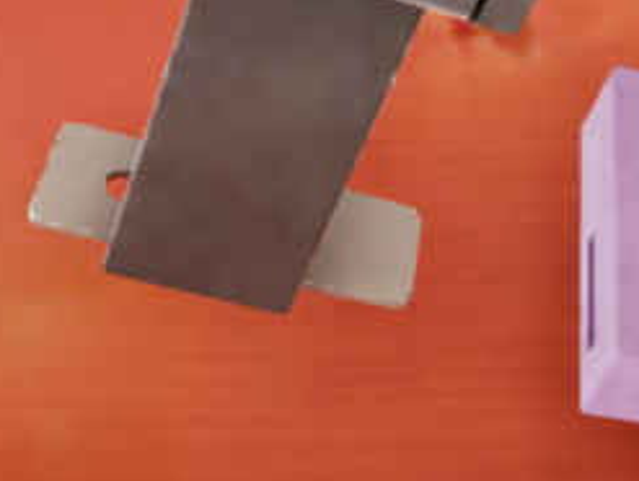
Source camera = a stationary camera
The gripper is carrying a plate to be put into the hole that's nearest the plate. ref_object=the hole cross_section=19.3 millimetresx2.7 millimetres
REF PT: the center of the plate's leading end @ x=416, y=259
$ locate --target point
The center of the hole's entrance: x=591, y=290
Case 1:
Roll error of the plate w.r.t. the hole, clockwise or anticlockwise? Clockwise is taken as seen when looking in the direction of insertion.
anticlockwise
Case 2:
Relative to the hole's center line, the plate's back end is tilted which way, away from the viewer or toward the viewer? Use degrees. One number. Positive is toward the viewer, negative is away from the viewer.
-1.6
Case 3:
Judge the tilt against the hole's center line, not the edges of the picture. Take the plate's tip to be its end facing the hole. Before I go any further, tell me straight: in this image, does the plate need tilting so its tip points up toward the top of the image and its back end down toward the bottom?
Yes
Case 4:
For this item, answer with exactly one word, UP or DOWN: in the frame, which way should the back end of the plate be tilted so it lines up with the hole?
DOWN
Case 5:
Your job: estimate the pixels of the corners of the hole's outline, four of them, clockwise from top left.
x=594, y=230, x=594, y=343, x=587, y=353, x=587, y=241
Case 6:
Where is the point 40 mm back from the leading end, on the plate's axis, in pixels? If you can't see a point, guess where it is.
x=109, y=185
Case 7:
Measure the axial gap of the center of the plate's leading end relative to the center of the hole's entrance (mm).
25.7 mm
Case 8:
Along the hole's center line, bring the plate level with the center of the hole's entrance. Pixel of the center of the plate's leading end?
x=597, y=292
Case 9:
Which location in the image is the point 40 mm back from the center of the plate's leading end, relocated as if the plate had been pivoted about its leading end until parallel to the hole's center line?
x=104, y=202
